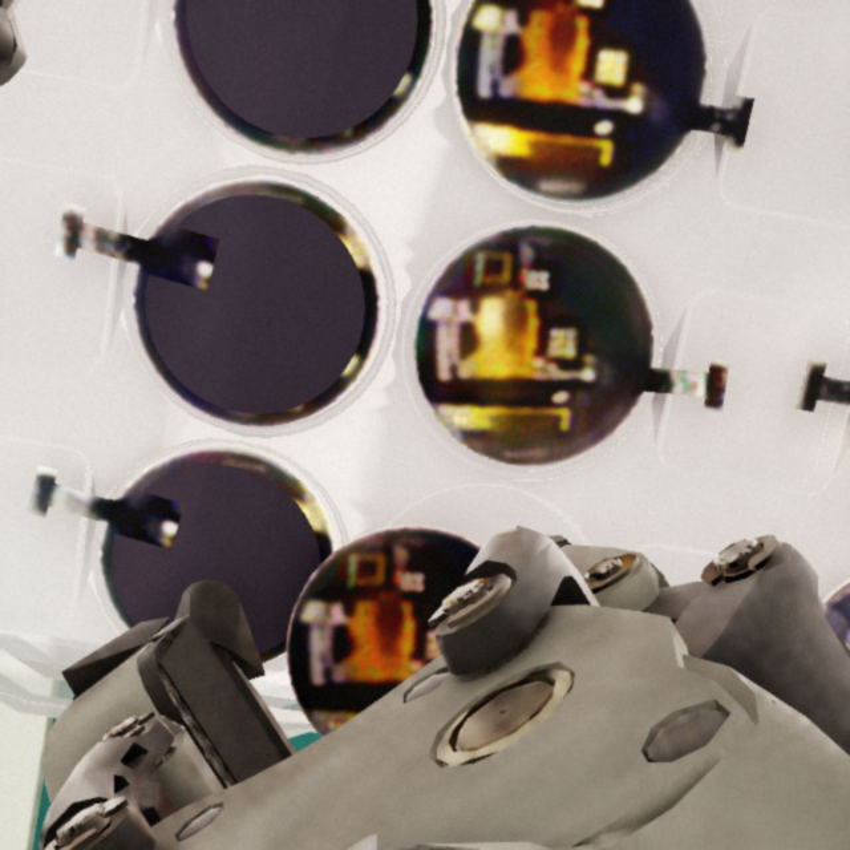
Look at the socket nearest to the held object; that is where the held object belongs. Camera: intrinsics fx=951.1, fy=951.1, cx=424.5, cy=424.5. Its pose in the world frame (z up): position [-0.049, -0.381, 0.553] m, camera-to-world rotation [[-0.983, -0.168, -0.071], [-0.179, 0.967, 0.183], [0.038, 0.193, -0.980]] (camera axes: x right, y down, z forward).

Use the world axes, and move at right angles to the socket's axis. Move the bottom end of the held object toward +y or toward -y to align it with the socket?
-y
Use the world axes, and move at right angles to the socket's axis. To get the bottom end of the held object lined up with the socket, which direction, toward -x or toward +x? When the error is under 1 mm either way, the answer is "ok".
-x
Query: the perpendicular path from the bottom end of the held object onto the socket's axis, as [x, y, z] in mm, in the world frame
[-13.2, -5.4, 0.0]
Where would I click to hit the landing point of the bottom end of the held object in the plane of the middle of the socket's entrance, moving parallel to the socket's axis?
(409, 619)
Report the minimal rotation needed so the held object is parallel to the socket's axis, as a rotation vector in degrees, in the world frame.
[-8, -2, 0]
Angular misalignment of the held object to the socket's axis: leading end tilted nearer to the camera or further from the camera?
Further
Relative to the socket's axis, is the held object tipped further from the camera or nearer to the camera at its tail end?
Nearer
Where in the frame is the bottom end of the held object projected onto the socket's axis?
(486, 630)
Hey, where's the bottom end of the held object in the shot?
(411, 647)
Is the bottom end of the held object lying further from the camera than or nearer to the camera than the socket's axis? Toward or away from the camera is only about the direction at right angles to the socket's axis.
Further
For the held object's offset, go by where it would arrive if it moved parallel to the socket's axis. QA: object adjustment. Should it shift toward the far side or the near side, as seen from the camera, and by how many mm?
Near side, 0.9 mm
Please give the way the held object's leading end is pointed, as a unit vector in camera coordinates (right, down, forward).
[-0.02, -0.04, 1.00]
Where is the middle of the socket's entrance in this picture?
(480, 604)
